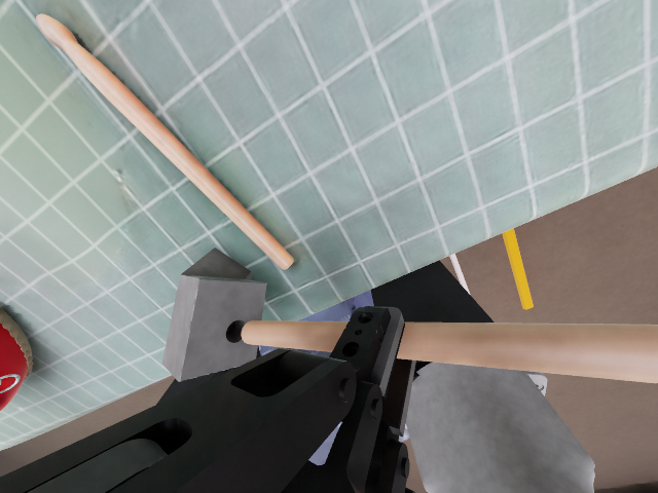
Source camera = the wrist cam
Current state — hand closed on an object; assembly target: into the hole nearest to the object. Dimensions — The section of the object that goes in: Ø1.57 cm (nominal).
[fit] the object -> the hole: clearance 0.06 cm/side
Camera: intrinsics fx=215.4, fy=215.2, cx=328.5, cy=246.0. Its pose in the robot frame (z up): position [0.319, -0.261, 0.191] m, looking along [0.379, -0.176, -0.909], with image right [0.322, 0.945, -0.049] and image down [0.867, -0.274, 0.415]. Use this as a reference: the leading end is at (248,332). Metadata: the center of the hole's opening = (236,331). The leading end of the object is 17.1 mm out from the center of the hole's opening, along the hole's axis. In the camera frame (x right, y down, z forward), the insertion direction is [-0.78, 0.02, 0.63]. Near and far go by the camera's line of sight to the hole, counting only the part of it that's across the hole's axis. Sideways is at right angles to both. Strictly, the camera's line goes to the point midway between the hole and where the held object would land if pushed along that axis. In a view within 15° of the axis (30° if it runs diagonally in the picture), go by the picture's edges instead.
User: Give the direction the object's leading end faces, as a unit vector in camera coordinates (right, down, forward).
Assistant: [-0.84, 0.17, 0.51]
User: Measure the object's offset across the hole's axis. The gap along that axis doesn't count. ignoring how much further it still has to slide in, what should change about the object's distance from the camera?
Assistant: make it farther
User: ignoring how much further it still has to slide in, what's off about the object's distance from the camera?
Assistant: it's too close
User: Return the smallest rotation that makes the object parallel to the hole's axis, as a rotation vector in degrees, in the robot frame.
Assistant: [11, 2, -3]
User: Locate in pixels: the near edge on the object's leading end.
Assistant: (240,328)
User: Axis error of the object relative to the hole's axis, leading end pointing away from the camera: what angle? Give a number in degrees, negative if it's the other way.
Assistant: -0.7
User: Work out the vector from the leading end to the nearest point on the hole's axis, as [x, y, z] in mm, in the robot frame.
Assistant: [3.2, -0.8, 1.3]
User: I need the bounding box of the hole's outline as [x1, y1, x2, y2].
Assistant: [226, 320, 246, 342]
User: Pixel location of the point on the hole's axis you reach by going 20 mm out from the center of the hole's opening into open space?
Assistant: (251,337)
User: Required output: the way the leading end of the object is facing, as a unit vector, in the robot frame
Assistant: [0.07, -0.93, -0.35]
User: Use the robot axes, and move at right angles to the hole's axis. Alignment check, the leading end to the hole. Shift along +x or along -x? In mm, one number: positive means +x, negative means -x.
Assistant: 3.2
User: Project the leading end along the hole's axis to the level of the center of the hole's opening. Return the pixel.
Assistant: (236,326)
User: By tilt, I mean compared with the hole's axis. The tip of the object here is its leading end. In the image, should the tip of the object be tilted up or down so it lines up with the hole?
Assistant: up
